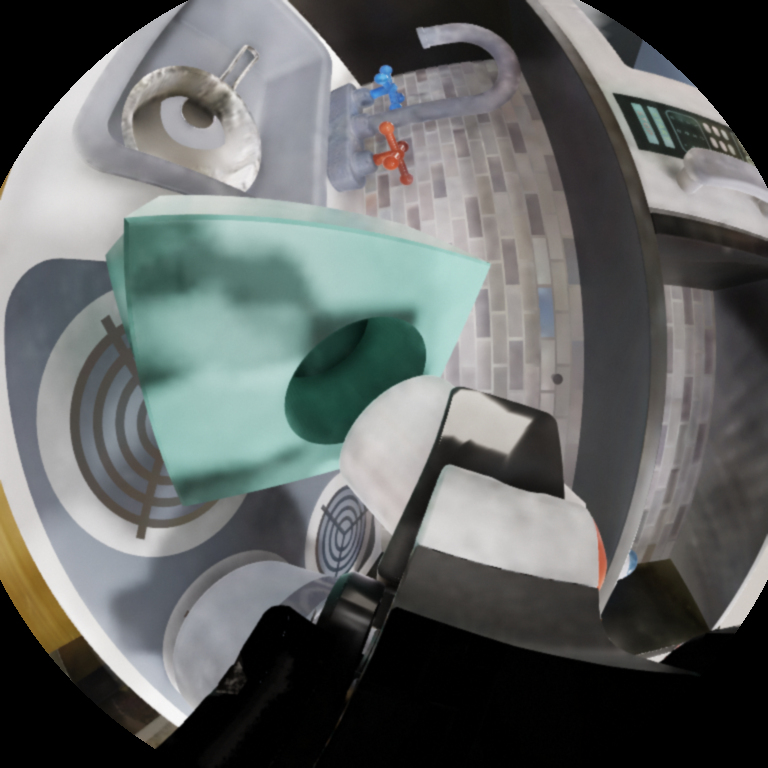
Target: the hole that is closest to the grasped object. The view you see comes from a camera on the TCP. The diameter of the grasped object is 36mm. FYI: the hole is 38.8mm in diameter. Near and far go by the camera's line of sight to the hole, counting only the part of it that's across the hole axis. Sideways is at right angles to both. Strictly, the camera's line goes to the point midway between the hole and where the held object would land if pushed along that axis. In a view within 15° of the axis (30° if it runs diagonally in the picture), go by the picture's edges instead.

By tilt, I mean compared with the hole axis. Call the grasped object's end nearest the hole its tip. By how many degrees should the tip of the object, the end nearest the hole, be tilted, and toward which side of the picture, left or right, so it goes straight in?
6° to the right

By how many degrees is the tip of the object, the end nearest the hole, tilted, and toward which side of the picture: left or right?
6° to the left

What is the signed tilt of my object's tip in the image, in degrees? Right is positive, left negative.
-6°

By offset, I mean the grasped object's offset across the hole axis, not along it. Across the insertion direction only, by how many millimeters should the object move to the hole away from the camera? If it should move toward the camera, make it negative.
-11.0 mm

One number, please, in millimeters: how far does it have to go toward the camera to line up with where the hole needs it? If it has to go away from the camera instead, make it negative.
+11.0 mm

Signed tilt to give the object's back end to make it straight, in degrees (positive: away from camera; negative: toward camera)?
+3°
